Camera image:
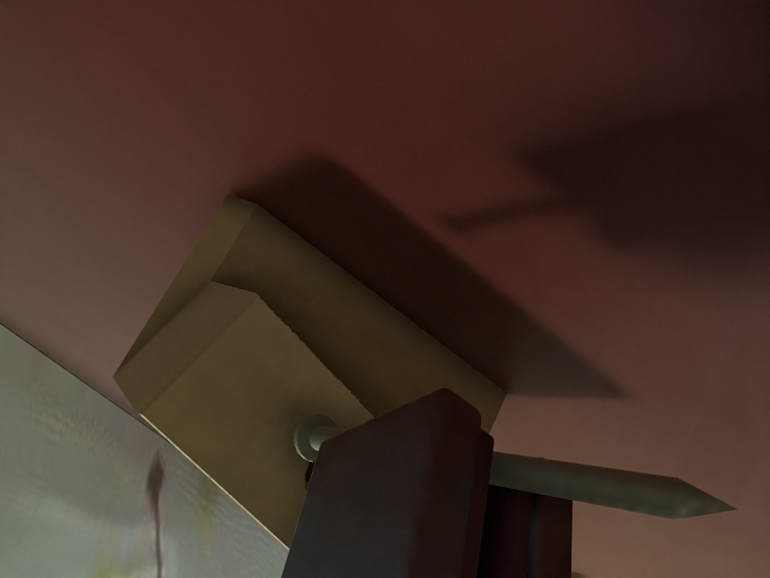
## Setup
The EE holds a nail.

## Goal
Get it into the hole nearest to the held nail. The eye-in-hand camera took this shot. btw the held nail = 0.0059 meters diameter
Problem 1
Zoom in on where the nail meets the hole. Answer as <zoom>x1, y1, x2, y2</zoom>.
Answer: <zoom>130, 250, 450, 570</zoom>
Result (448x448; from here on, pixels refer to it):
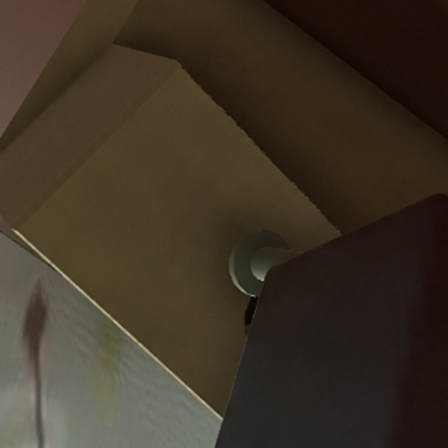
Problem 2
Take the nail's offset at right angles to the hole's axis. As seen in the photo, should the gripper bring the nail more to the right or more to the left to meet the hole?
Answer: It should bring it more to the right.
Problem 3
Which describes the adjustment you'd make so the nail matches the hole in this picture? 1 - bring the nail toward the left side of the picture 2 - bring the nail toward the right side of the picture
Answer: 2
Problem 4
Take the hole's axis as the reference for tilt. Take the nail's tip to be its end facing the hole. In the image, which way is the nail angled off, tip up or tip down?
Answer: Tip down
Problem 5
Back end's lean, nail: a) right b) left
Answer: a
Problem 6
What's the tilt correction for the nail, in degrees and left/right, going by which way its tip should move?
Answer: 9° right
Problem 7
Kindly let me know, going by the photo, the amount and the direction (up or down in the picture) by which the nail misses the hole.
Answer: Up, 7.0 mm
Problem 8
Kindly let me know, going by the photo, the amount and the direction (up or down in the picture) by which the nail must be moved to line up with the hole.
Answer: Down, 7.0 mm
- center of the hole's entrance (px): (289, 317)
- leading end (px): (258, 262)
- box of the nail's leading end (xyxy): [229, 229, 287, 295]
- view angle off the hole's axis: 27°
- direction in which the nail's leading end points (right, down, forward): [-0.54, 0.07, 0.84]
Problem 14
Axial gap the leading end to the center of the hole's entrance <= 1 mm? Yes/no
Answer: no
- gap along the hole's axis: 5.0 mm
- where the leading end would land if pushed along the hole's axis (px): (240, 250)
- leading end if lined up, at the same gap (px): (308, 332)
